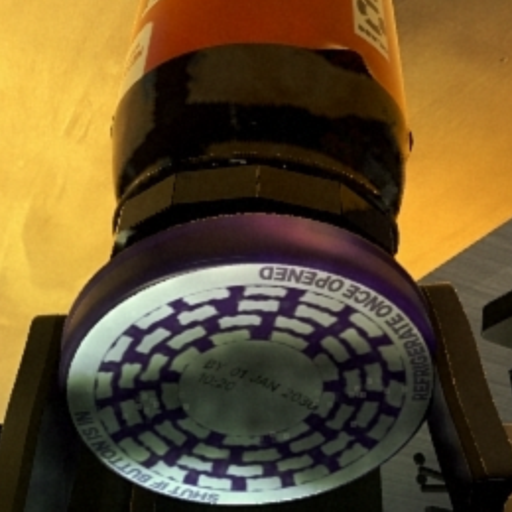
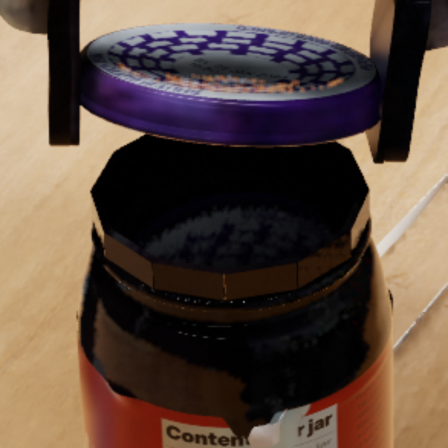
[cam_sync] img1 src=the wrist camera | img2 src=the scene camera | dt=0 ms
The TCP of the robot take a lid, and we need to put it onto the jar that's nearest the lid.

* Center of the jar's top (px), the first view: (252, 281)
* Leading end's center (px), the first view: (248, 356)
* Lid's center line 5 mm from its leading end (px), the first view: (249, 379)
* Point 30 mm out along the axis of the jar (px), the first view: (244, 433)
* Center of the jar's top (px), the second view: (229, 189)
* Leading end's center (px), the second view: (228, 101)
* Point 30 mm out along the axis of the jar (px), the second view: (225, 73)
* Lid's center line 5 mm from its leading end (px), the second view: (230, 79)
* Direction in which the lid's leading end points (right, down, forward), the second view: [-0.06, 0.94, 0.33]
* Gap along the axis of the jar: 18.6 mm
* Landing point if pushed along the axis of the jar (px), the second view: (231, 172)
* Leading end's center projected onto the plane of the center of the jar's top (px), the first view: (253, 265)
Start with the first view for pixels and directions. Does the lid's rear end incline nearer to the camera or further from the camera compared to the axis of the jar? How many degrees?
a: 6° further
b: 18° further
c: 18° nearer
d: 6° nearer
c
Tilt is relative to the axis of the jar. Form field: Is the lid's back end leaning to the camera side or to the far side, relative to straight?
The back end leans 18° to the camera side.
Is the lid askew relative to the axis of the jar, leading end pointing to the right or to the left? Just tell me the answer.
Left
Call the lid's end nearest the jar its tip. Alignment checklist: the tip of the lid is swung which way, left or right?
left
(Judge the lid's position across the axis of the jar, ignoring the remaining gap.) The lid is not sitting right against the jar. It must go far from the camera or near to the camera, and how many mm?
Far from the camera, by 6.6 mm.
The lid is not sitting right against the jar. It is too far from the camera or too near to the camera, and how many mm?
Too near to the camera, by 6.6 mm.
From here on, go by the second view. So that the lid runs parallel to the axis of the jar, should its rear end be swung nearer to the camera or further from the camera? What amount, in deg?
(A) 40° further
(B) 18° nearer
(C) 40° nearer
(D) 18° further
B
